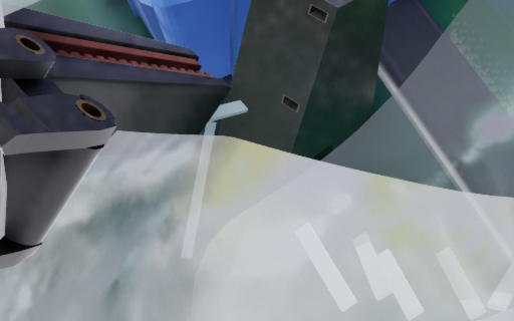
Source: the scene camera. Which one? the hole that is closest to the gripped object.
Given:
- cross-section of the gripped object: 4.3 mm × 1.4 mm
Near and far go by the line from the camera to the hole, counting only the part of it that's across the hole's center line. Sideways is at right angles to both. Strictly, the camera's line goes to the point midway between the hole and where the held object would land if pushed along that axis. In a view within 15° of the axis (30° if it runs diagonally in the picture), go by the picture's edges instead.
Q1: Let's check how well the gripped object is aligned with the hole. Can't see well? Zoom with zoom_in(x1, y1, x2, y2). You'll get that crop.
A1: zoom_in(210, 40, 320, 150)
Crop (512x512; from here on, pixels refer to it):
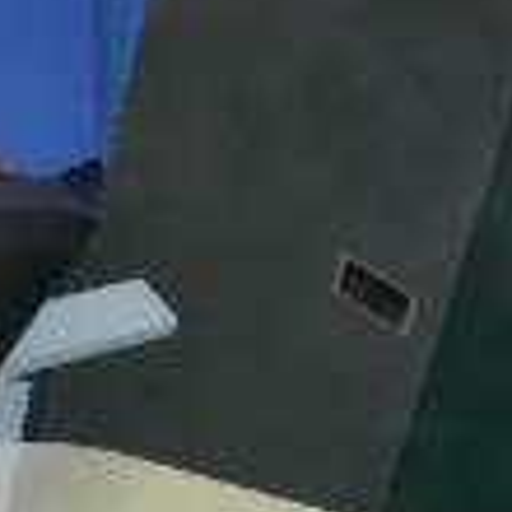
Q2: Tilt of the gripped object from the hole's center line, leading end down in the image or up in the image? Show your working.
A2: Leading end at [155, 306]
10 mm back along its center line: [65, 329]
If it were straight, that would be at [68, 357]
The difference has a component of 25.3 px up in the image
At about 14.55 px/mm, that's 25.3 / 14.55 = 1.7 mm
Its rear end leans asin(1.7 / 10) = 10° that way, so its leading end points down in the image
So: down
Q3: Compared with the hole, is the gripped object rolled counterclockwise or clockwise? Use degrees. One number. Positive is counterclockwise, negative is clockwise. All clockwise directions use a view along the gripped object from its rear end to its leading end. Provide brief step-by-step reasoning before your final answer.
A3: Across its leading end, its midline runs from [136, 285] to [174, 328]
Matched to the hole, that would run from [133, 291] to [177, 322]
So it's rolled about 15° clockwise
So: -15
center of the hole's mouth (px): [374, 295]
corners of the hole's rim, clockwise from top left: [347, 258], [411, 297], [401, 331], [337, 292]
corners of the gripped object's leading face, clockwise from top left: [141, 278], [178, 321], [169, 334], [131, 291]
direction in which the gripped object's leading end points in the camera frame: [0.61, -0.21, 0.77]
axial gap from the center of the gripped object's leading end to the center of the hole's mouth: 20.9 mm
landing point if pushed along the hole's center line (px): [322, 209]
